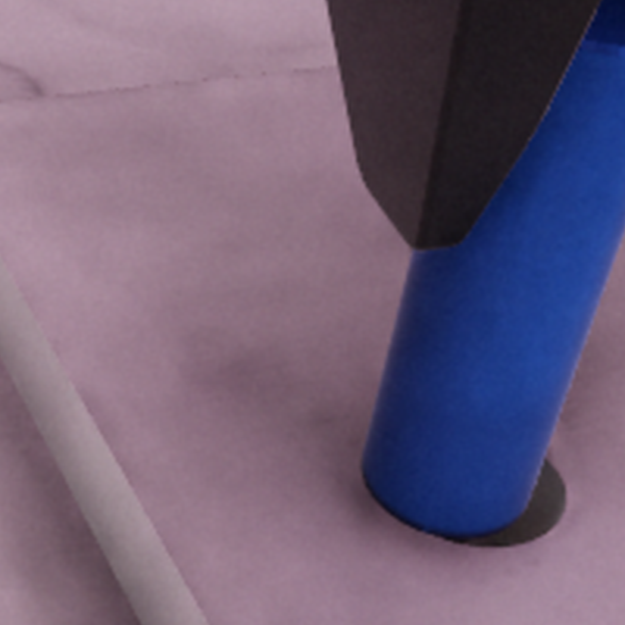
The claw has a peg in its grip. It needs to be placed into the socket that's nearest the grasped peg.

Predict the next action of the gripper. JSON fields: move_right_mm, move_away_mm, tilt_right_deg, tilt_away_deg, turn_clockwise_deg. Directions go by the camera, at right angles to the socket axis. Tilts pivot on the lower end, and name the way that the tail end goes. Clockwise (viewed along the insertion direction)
{"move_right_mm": 2.9, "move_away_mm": 2.8, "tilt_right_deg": -4, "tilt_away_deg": 4, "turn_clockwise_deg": 0}
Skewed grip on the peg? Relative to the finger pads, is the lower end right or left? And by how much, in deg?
Right, 0.2°
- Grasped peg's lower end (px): (445, 478)
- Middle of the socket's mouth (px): (475, 483)
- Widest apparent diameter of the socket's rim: 182 px
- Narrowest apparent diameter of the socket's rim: 116 px
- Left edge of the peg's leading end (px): (361, 456)
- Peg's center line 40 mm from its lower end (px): (555, 109)
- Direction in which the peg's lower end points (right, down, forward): [-0.20, 0.71, 0.68]
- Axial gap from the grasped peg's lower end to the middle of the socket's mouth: 2.2 mm
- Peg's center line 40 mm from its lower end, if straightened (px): (522, 83)
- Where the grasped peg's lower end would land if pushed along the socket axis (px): (441, 496)
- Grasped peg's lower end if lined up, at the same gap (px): (479, 465)
